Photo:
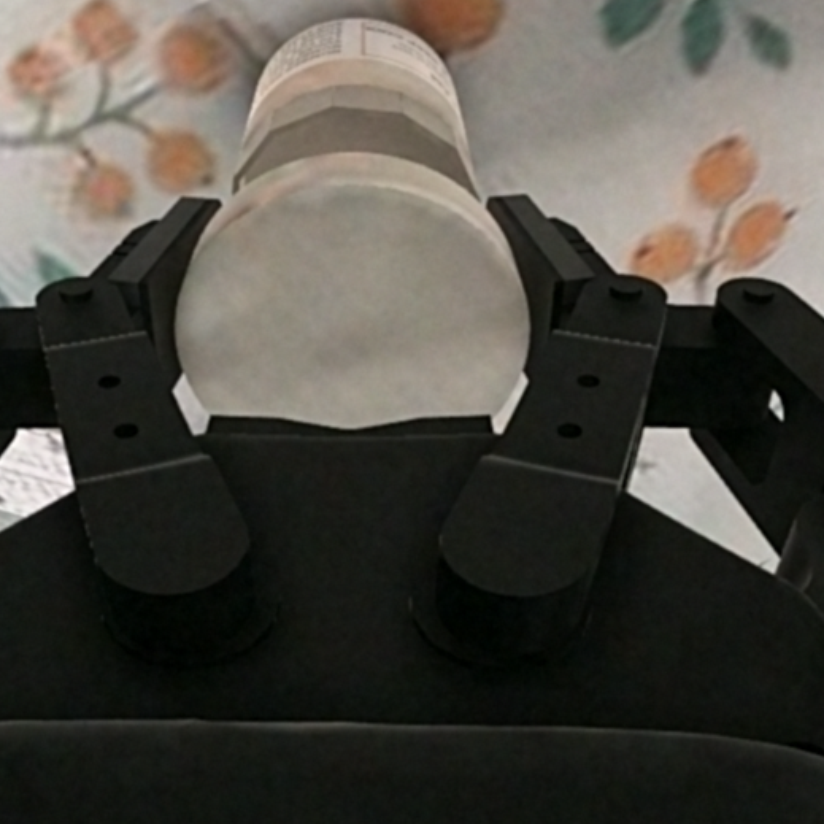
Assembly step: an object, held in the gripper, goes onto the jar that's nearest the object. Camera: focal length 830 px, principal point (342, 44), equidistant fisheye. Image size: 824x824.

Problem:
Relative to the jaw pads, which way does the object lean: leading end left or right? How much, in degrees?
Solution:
0°

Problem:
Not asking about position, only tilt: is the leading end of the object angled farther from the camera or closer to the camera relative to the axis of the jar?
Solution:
Farther

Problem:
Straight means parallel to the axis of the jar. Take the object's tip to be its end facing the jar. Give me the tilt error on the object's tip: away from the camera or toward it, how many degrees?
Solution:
Away from the camera, 9°
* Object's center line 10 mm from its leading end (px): (352, 339)
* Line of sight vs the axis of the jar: 33°
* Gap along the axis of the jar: 27.1 mm
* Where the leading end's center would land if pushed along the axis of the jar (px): (354, 218)
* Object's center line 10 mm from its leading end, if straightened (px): (352, 347)
